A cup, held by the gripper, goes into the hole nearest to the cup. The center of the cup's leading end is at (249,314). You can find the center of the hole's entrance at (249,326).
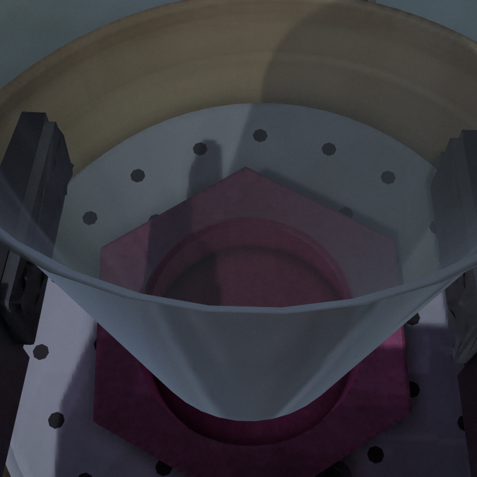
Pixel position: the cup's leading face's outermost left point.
(143,314)

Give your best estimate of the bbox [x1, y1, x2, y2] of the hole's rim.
[135, 219, 365, 445]

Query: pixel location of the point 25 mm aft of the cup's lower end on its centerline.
(249,277)

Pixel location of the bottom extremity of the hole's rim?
(249,445)

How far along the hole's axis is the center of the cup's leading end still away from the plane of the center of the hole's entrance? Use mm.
Unclear from nearly end-on: about 7 to 26 mm. A side view would settle it.

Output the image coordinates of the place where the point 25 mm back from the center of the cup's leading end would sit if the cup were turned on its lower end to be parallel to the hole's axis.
(247,288)

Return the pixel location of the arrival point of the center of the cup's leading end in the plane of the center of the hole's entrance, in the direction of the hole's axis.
(249,324)

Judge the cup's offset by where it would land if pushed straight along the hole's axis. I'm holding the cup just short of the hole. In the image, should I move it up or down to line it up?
down

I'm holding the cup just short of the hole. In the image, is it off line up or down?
up

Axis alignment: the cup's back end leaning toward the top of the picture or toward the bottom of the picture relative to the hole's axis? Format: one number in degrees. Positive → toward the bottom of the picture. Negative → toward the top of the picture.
-6

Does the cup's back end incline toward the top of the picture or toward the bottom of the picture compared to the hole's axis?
Up

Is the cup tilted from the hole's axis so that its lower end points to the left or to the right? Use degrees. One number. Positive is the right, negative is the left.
-1

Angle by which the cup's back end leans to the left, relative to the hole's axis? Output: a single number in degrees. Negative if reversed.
-1
